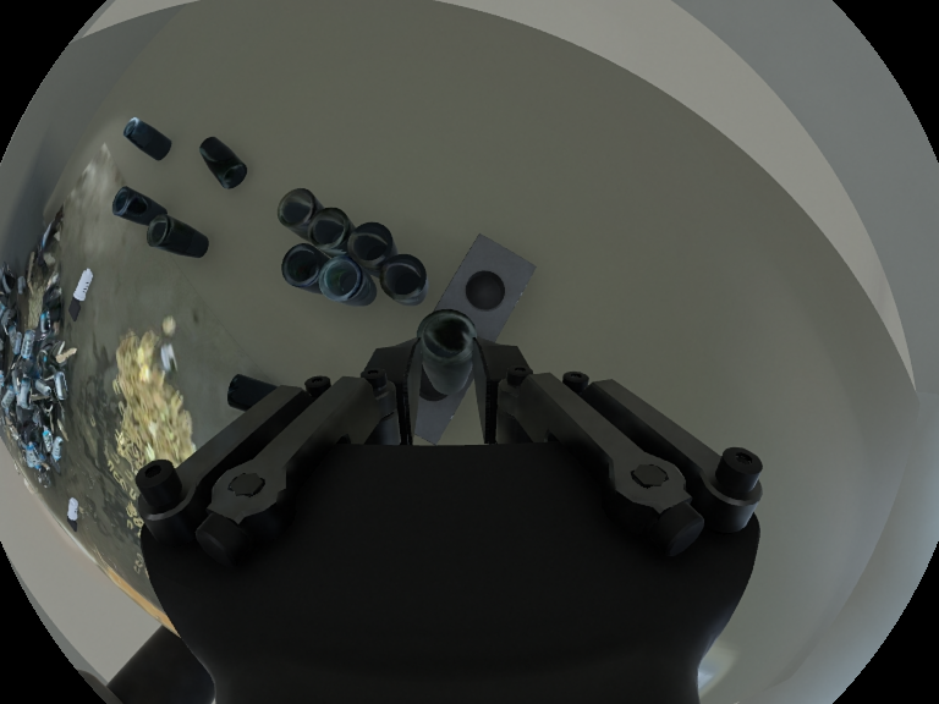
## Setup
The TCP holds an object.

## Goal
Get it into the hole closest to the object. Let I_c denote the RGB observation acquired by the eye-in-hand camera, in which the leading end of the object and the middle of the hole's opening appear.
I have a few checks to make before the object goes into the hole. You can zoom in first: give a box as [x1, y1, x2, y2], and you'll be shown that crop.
[360, 290, 510, 440]
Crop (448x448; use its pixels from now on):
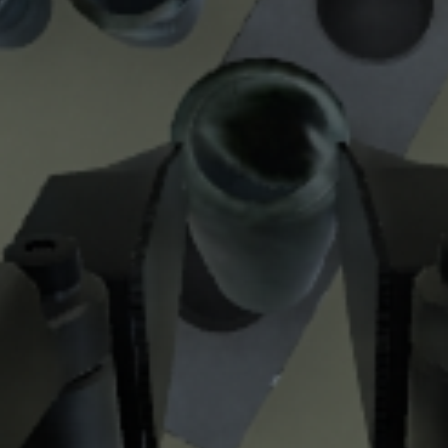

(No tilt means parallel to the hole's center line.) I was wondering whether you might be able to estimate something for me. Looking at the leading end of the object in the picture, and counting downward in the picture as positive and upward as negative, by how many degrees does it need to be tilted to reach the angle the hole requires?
-24.4°

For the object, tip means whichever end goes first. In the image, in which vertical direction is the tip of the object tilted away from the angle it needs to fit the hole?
Down

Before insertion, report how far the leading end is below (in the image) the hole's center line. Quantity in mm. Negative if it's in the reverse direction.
-2.8

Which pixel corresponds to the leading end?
[265, 262]

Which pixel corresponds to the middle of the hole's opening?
[220, 273]

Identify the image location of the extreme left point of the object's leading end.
[211, 262]

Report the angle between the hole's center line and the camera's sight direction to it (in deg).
6.7 degrees

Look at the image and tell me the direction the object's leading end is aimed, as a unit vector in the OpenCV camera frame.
[-0.04, 0.39, 0.92]

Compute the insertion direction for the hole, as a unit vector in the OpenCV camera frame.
[-0.07, -0.03, 1.00]

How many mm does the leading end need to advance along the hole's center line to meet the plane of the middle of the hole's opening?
Hard to tell from nearly end-on: roughly 0 to 16 mm. A side view would help.

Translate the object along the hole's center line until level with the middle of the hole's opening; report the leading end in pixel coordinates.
[265, 258]
